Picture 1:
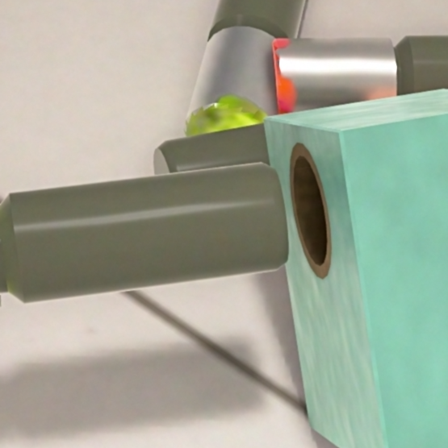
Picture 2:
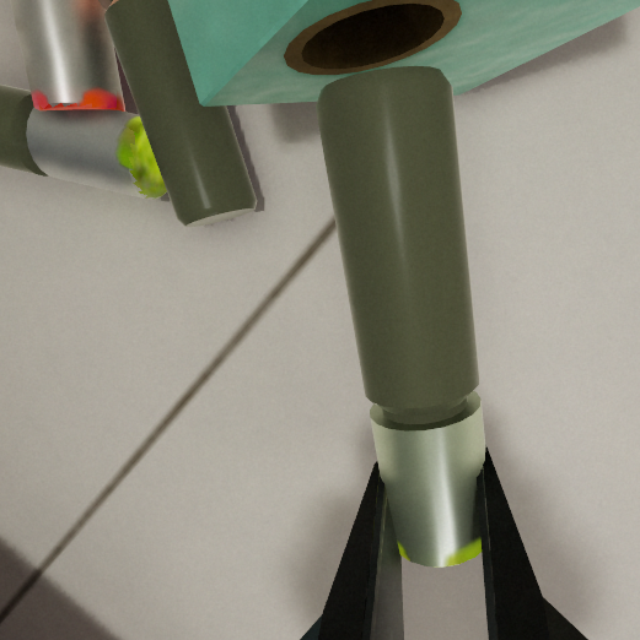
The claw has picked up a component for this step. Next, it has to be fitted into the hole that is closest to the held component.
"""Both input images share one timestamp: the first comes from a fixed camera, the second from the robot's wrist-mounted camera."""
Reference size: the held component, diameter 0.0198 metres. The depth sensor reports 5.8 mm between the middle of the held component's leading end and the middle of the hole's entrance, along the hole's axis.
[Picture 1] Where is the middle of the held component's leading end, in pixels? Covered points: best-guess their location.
(279, 215)

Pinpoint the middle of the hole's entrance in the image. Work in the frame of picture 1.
(310, 210)

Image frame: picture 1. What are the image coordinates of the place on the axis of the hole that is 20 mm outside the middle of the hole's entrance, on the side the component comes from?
(203, 229)

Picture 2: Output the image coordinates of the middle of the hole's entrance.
(372, 40)

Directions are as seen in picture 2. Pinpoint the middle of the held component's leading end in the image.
(381, 83)

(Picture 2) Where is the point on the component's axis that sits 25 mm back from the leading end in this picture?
(404, 257)

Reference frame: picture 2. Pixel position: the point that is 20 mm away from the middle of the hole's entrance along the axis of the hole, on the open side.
(404, 184)

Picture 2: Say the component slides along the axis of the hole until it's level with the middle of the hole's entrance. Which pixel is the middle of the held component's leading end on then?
(371, 39)

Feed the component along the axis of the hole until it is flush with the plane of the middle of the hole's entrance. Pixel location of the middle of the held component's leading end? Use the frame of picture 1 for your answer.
(310, 209)

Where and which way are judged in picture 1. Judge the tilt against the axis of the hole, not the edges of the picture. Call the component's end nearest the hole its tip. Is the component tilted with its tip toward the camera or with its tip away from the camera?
It's tilted 6° with its tip toward the camera.

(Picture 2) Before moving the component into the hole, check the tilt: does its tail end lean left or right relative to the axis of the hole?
Left

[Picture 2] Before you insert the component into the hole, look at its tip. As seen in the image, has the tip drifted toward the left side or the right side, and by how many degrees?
The right side, 6 degrees
